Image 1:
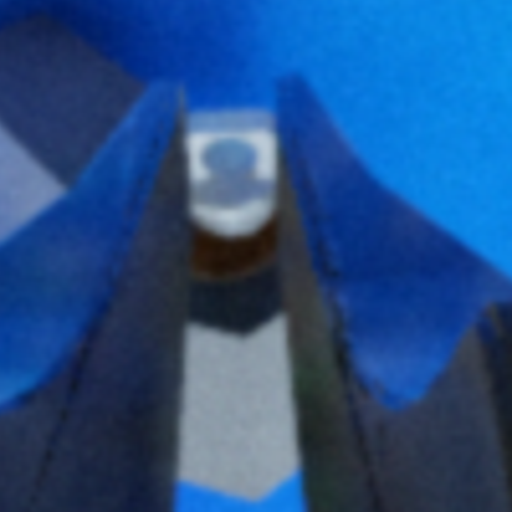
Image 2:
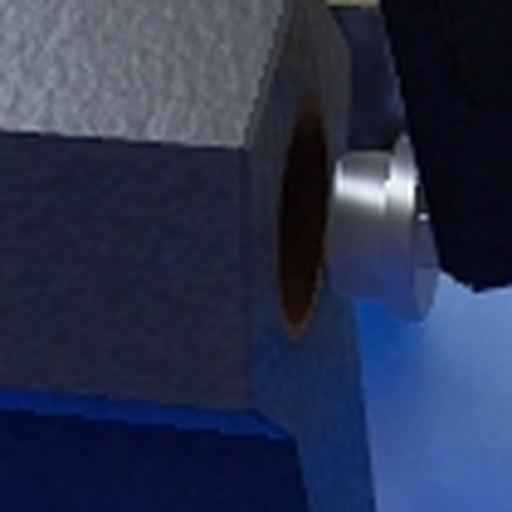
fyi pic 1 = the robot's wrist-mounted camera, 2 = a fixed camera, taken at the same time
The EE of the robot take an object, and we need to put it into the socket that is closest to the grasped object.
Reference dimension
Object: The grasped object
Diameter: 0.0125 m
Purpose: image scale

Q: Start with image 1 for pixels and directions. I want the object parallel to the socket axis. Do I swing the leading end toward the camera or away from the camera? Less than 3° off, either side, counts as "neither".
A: neither

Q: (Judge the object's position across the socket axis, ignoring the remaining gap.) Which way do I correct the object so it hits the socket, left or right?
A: left

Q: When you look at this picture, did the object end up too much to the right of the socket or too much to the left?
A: right
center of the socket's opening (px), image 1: [219, 225]
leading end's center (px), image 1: [232, 206]
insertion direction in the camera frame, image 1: [0.06, 0.78, 0.62]
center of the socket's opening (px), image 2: [304, 217]
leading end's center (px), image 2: [341, 225]
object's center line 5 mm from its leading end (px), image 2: [411, 229]
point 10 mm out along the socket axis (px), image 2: [443, 229]
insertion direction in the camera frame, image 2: [-0.98, -0.12, 0.16]
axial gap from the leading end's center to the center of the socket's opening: 3.0 mm
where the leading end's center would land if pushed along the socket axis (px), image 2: [298, 221]
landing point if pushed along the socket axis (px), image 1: [233, 224]
